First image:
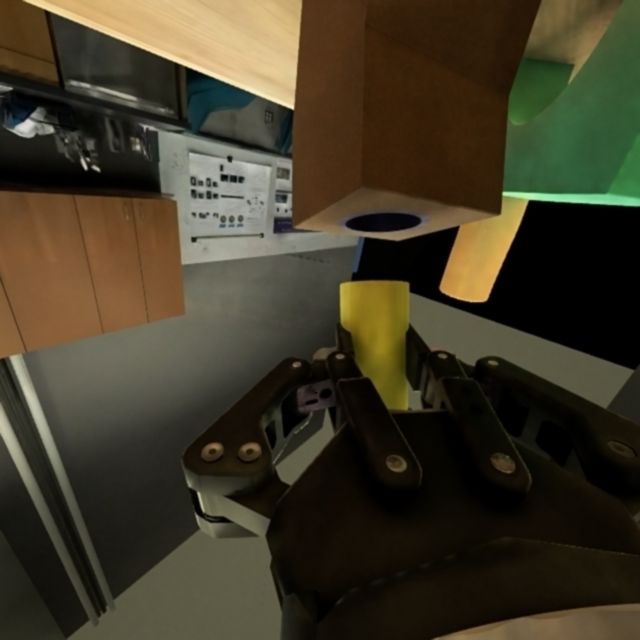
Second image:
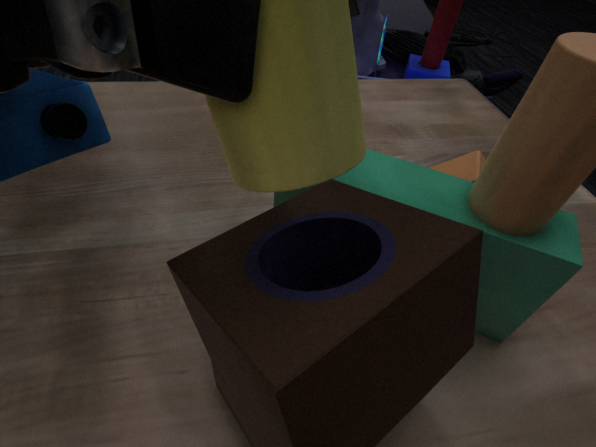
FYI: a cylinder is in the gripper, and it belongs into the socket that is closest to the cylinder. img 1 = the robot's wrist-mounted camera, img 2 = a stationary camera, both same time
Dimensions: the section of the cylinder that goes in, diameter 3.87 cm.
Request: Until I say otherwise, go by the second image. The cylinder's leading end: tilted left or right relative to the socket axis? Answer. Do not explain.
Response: right

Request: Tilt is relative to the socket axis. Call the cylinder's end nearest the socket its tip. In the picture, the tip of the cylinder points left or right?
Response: right

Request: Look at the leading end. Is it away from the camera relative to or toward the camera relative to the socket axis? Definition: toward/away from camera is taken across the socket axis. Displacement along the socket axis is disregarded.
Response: toward

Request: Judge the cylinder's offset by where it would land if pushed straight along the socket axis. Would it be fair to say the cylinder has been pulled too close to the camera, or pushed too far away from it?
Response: pulled

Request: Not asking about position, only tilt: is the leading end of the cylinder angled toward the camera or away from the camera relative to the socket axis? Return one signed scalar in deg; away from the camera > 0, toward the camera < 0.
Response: -2

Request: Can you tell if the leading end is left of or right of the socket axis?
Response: left

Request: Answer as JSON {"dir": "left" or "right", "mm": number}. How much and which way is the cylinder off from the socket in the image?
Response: {"dir": "left", "mm": 1}
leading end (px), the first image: (373, 283)
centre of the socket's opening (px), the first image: (382, 223)
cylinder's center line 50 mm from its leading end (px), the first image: (372, 372)
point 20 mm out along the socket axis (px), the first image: (381, 260)
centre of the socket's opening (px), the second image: (318, 249)
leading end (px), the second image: (297, 162)
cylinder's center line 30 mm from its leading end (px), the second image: (270, 47)
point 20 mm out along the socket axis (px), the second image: (308, 196)
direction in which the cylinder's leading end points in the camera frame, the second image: [0.22, 0.85, 0.47]
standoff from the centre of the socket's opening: 33 mm
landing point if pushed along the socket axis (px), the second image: (316, 255)
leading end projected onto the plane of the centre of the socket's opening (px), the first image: (375, 224)
